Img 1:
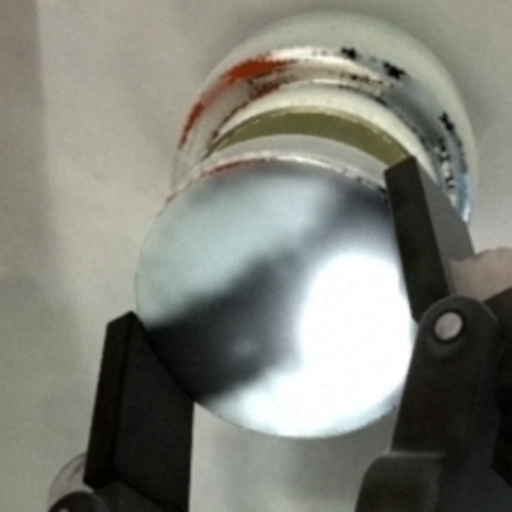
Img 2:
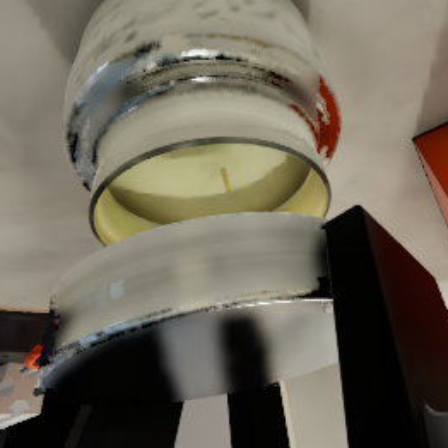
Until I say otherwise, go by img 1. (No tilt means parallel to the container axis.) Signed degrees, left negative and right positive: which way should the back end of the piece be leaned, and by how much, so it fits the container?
+2°

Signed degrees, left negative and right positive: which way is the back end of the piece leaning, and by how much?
-2°

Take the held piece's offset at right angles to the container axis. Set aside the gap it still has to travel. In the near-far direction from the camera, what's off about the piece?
It's too far from the camera.

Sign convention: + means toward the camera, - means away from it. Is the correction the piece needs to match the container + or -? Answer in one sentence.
The correction is +.

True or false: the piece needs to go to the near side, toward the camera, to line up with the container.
True
